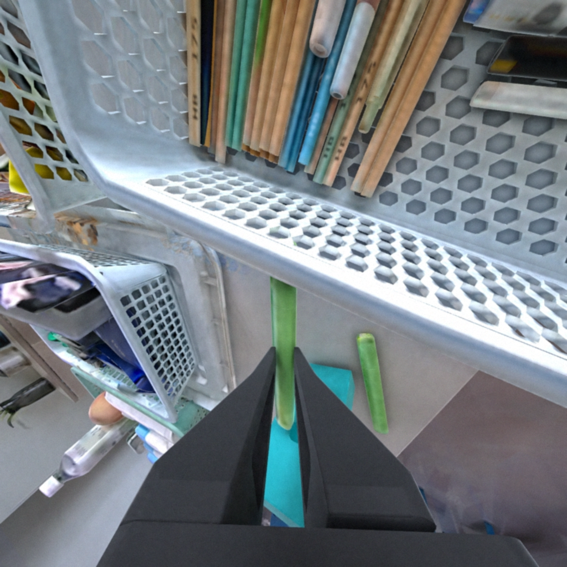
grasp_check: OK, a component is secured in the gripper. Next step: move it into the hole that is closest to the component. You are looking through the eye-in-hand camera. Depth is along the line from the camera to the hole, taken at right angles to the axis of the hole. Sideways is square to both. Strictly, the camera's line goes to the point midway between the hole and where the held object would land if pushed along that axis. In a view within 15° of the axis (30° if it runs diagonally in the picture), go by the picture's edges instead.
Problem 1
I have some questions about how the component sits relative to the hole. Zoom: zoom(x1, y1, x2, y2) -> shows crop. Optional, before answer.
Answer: zoom(230, 350, 350, 470)
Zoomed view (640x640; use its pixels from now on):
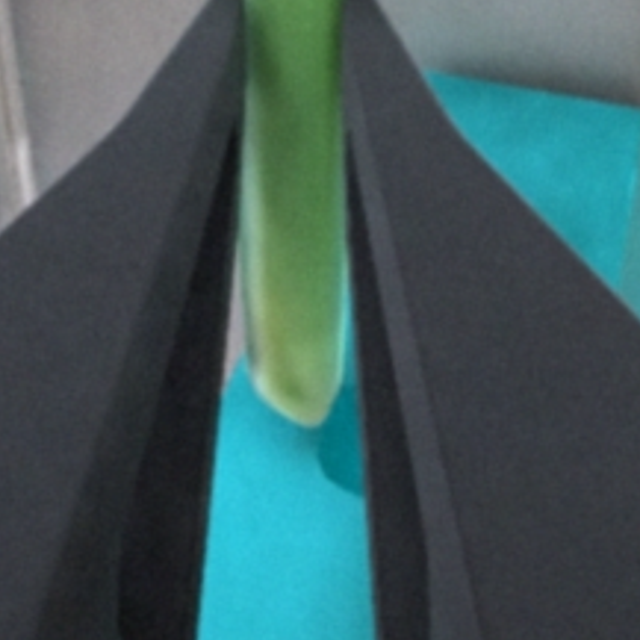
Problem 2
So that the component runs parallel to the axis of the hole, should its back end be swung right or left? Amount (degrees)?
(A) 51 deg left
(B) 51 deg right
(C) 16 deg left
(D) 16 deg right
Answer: C
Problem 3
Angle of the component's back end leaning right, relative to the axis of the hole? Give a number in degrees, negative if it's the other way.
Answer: +16
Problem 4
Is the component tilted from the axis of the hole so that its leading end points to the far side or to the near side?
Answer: far side
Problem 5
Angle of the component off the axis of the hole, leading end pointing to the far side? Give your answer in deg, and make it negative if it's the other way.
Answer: +7
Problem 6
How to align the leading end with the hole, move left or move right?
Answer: right
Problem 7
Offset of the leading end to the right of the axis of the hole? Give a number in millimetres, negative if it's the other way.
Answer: -8.0
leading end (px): (294, 389)
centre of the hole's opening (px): (378, 442)
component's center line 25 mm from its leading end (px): (293, 273)
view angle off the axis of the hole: 31 deg
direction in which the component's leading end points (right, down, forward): [0.01, 0.94, 0.34]
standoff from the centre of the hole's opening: 17.9 mm
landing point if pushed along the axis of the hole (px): (328, 460)
